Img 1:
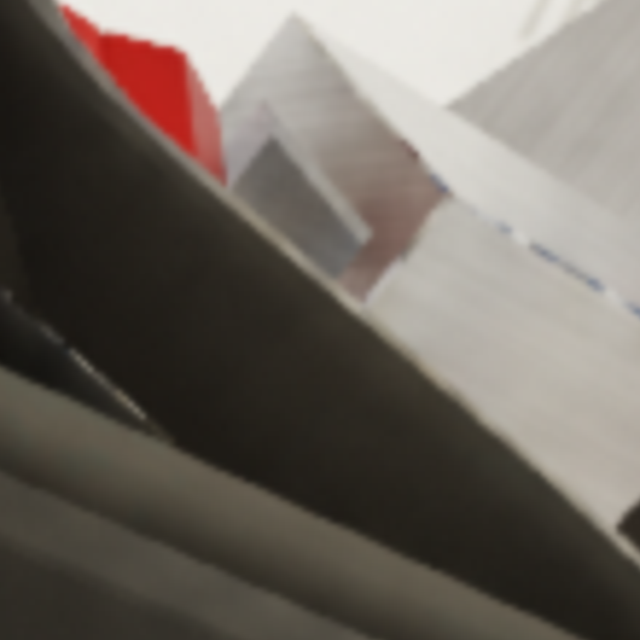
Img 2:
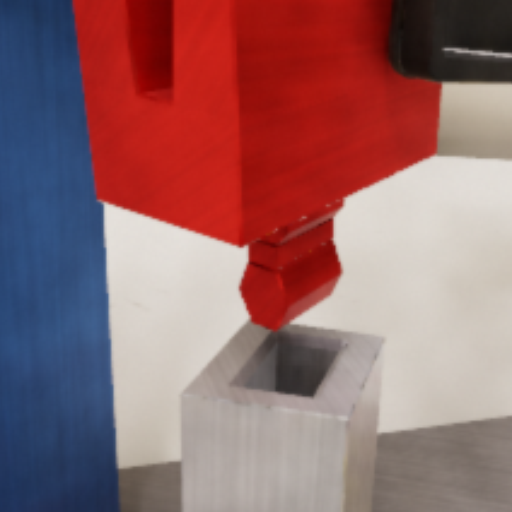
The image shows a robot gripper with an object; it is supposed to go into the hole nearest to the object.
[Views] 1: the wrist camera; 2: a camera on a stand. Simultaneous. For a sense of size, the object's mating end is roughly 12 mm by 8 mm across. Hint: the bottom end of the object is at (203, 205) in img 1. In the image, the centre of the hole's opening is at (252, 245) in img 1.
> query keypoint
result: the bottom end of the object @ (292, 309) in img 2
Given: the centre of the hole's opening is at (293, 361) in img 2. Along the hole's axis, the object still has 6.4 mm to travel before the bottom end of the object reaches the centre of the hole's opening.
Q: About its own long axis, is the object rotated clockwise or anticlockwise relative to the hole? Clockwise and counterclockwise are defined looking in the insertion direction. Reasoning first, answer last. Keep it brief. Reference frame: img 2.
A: Across its leading end, its midline runs from (277, 303) to (308, 314)
Matched to the hole, that would run from (273, 306) to (312, 311)
So it's rolled about 20° clockwise
So: Clockwise
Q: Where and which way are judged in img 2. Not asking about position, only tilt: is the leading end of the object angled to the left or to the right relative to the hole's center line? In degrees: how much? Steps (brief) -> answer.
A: Leading end at (292, 309)
30 mm back along its center line: (292, 92)
If it were straight, that would be at (300, 89)
The difference has a component of 8.5 px to the left
At about 8.5 px/mm, that's 8.5 / 8.5 = 1.0 mm
Its tail end leans asin(1.0 / 30) = 2° that way, so its leading end points to the right
So: Right, 2°
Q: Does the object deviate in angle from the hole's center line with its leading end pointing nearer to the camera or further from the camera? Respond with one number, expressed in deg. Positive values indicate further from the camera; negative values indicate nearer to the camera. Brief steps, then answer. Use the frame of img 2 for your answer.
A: If it were straight, the object would be seen about 64° from end-on
It's seen about 60° from end-on
Its tail end leans 64 - 60 = 4° nearer to the camera, so its leading end points further from the camera
So: 4
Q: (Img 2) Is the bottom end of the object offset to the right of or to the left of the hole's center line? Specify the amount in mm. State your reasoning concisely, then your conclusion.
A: Leading end at (292, 309), hole at (293, 361)
Gap along the axis ≈ 6.4 mm
Pushed straight in, it lands at (291, 350)
Its miss has a component of 2.5 px to the left
Scale that way ≈ 7.51 px/mm
Offset = 2.5 / 7.51 = 0.3 mm
So: Left, 0.3 mm
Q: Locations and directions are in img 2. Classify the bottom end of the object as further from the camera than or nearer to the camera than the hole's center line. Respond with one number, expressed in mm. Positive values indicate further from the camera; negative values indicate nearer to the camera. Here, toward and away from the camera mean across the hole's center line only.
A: 3.1
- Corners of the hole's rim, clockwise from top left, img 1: (260, 111), (362, 236), (244, 388), (149, 254)
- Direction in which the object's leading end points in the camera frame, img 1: [0.75, 0.52, 0.41]
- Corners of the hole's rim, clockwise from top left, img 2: (274, 332), (345, 342), (315, 395), (233, 383)
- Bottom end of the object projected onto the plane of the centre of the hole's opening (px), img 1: (286, 253)
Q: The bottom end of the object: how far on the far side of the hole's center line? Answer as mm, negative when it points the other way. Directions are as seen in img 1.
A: -3.1
